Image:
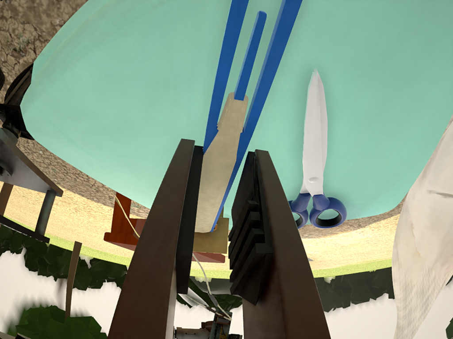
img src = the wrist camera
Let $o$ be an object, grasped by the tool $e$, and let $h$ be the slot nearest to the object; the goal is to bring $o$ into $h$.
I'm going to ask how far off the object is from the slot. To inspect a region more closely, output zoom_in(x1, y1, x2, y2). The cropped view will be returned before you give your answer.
zoom_in(150, 180, 250, 280)
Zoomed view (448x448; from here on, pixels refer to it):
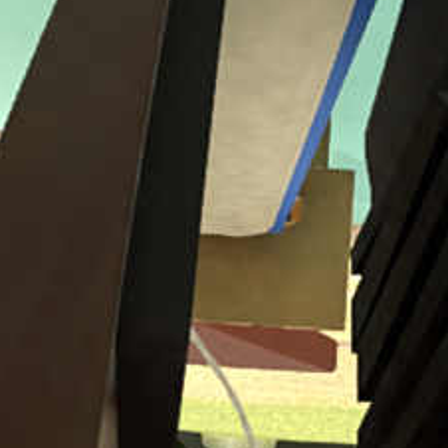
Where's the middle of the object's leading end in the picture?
(231, 224)
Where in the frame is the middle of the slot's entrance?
(248, 205)
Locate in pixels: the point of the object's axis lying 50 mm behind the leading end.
(276, 49)
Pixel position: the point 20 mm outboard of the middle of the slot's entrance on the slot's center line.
(253, 202)
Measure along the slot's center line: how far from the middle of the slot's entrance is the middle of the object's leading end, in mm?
Unclear from nearly end-on: about 0 to 6 mm. A look from the side would settle it.
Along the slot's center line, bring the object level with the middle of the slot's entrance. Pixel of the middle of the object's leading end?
(231, 224)
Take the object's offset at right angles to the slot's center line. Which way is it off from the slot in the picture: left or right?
Left
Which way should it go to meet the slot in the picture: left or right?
Right
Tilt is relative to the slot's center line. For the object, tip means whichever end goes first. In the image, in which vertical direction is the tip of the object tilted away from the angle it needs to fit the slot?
Down
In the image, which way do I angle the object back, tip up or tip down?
Tip up
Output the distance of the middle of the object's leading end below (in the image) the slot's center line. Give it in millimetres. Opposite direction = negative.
2.5
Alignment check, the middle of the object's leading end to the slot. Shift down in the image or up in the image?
Up
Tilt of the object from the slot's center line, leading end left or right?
Left
